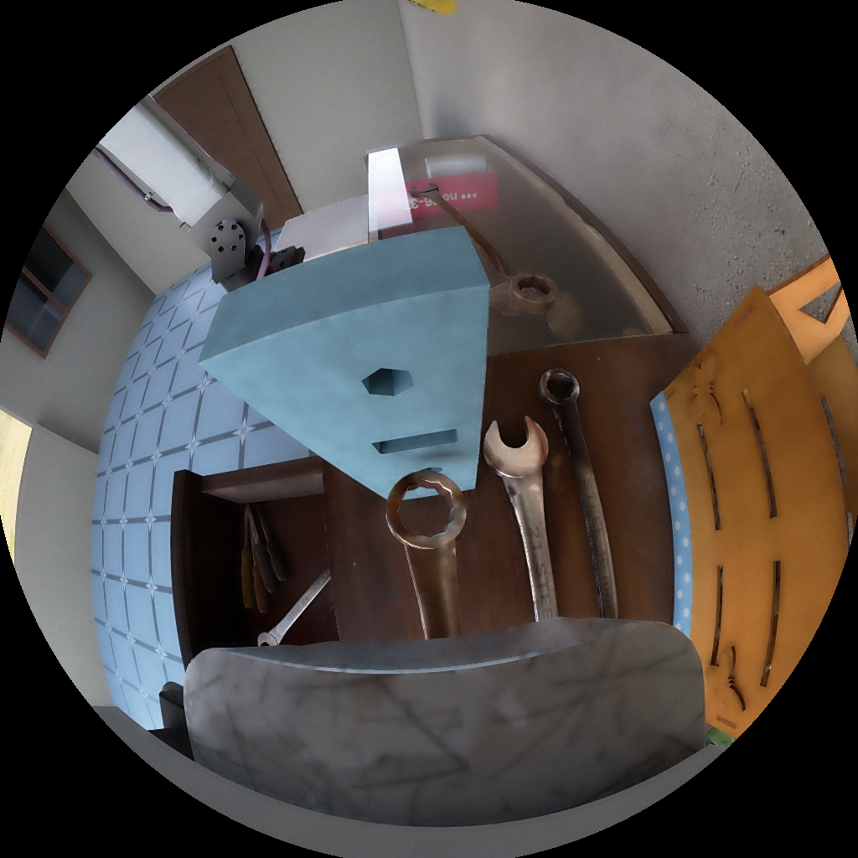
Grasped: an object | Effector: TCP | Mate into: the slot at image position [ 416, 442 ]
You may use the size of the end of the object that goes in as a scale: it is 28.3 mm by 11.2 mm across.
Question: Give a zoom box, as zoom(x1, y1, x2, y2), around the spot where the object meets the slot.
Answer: zoom(280, 340, 560, 620)
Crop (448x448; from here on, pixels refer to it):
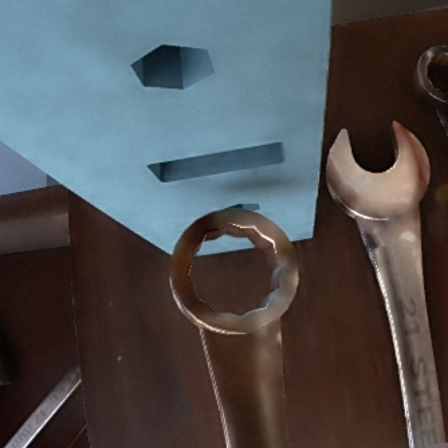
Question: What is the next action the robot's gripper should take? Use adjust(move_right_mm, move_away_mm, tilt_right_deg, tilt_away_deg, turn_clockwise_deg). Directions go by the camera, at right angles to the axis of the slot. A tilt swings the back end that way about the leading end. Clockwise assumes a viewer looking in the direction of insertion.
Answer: adjust(0.1, -14.7, 0, 0, -15)
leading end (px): x=224, y=213
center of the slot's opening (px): x=218, y=163
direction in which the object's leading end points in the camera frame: [-0.14, -0.91, 0.40]
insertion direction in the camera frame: [-0.13, -0.91, 0.39]
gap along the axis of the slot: 7.6 mm
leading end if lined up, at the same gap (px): x=223, y=196
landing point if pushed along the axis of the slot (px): x=221, y=184
